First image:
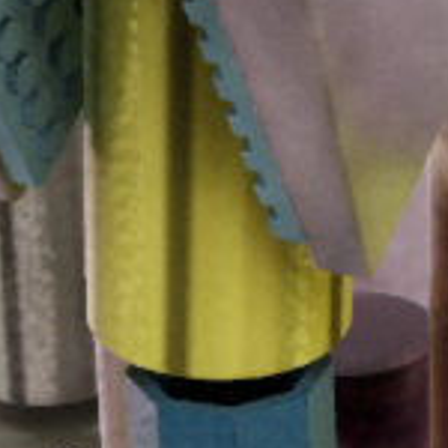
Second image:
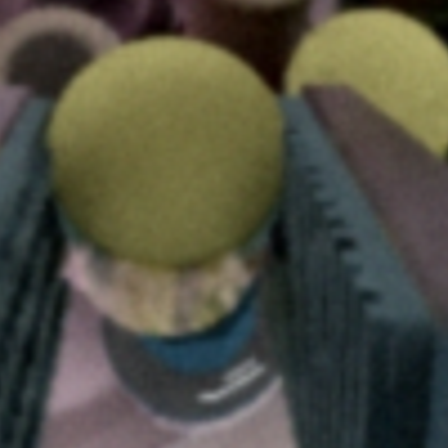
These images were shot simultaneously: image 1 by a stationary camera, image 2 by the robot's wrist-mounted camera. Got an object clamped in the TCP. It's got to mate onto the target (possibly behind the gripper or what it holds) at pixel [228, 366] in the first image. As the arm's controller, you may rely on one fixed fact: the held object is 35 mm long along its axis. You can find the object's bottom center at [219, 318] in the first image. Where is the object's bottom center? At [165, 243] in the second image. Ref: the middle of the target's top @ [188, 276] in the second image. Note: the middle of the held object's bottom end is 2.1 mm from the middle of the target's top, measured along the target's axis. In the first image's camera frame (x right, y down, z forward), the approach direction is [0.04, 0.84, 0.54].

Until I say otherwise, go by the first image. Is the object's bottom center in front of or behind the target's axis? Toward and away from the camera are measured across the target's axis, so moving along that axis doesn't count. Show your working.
Bottom at [219, 318], target at [228, 366]
Gap along the axis ≈ 2.1 mm
Pushed straight on, it lands at [220, 341]
Its miss has a component of 24.7 px away from the viewer
Scale that way ≈ 5.97 px/mm
Offset = 24.7 / 5.97 = 4.1 mm
=> behind
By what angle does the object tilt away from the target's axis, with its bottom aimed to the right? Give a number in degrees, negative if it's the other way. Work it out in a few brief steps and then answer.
Bottom at [219, 318]
10 mm back along its center line: [219, 204]
If it were straight, that would be at [212, 204]
The difference has a component of 7.5 px to the right
At about 12.82 px/mm, that's 7.5 / 12.82 = 0.6 mm
Its top leans asin(0.6 / 10) = 3° that way, so its bottom points to the left
=> -3
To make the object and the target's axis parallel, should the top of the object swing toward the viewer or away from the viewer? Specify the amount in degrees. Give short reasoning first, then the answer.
If it were straight, the object would be seen about 62° from end-on
It's seen about 62° from end-on
Its top leans 62 - 62 = 0°
=> 0°
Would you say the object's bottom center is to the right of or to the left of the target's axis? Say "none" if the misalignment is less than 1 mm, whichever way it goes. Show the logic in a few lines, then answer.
Bottom at [219, 318], target at [228, 366]
Gap along the axis ≈ 2.1 mm
Pushed straight on, it lands at [220, 341]
Its miss has a component of 6.6 px to the left
Scale that way ≈ 12.6 px/mm
Offset = 6.6 / 12.6 = 0.5 mm
=> none
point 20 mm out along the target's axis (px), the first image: [214, 133]
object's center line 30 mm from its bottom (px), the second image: [167, 164]
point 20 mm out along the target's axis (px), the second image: [182, 239]
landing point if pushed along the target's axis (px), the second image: [166, 247]
